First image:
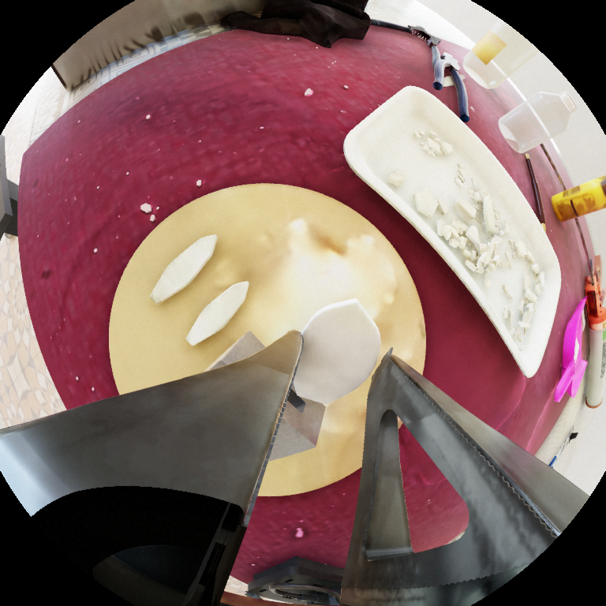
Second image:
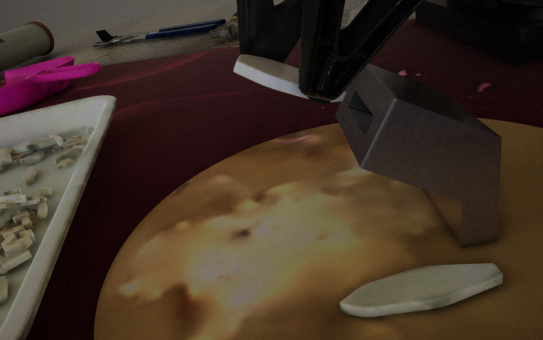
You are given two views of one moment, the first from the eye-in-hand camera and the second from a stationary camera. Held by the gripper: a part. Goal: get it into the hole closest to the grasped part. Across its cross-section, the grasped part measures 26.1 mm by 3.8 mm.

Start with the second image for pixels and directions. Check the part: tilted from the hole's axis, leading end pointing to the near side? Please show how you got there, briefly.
If it were straight, the part would be seen about 75° from end-on
It's seen about 48° from end-on
Its tail end leans 75 - 48 = 27° to the near side, so its leading end points to the far side
Answer: no

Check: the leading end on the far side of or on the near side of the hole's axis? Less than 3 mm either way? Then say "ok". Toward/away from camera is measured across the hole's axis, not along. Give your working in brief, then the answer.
The second image: leading end at (336, 91), hole at (359, 111)
The first image: leading end at (311, 398), hole at (278, 384)
Let g be the gap along the axis, d the offset away from the second image's camera, and s the offset downward in the second image
s ≈ -3.7 mm
In the second image it looks 10.0 mm out along the axis: 0.95 g + 0.31 d = 10.0
In the first image it looks 10.6 mm across the axis (down is positive): 0.83 d - 0.56 s = 10.6
Solving: g = 7.2 mm, d = 10.3 mm
Answer: far side

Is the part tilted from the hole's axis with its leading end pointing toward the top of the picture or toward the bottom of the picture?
up

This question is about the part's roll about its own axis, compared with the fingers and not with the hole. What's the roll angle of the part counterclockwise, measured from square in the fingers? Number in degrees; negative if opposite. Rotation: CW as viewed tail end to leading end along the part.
-5

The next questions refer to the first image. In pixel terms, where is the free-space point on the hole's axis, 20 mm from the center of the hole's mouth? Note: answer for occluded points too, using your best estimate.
(318, 359)

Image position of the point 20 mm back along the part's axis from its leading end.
(332, 359)

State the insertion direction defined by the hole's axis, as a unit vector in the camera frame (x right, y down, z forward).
[-0.71, 0.58, 0.40]

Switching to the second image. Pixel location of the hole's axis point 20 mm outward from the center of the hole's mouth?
(303, 91)

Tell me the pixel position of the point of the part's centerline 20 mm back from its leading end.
(290, 79)

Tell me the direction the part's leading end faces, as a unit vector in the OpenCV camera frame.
[0.81, 0.09, 0.58]

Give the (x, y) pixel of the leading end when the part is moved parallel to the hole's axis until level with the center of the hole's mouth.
(354, 97)

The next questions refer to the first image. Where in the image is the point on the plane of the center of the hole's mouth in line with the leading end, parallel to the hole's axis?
(297, 405)

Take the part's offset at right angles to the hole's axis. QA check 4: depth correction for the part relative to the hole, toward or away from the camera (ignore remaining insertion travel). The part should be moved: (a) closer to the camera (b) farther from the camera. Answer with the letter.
a

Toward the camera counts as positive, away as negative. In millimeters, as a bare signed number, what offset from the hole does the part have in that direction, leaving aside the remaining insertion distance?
-3.4
